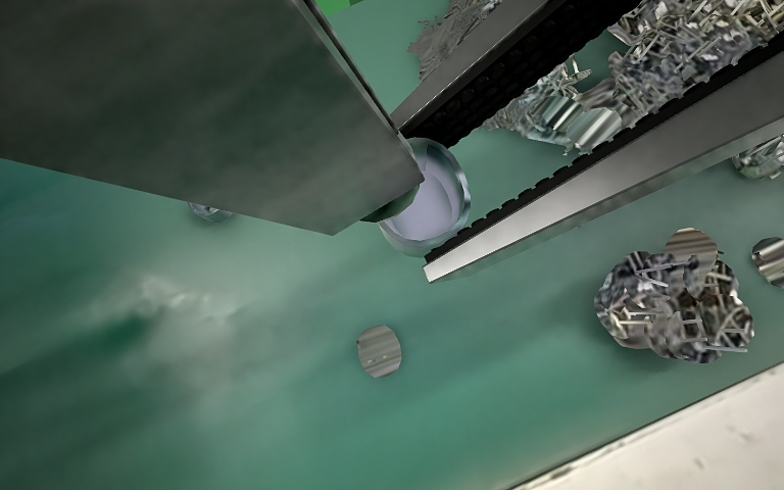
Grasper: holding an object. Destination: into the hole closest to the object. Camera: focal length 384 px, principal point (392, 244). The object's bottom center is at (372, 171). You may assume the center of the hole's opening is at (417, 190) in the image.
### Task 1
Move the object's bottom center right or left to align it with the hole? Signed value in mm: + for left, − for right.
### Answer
-9.2
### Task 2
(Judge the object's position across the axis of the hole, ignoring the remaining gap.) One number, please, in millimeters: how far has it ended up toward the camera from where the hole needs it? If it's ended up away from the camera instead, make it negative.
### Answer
-4.6 mm
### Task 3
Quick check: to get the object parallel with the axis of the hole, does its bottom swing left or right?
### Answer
left
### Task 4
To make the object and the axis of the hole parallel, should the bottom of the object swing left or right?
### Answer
left
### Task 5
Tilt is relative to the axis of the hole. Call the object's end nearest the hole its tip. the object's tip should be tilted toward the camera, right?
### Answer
yes
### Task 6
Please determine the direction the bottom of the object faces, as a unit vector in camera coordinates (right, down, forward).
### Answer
[0.29, 0.13, 0.95]
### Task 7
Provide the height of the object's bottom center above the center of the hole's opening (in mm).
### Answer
5.0 mm
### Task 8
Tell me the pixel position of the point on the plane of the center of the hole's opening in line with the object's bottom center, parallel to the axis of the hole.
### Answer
(375, 180)
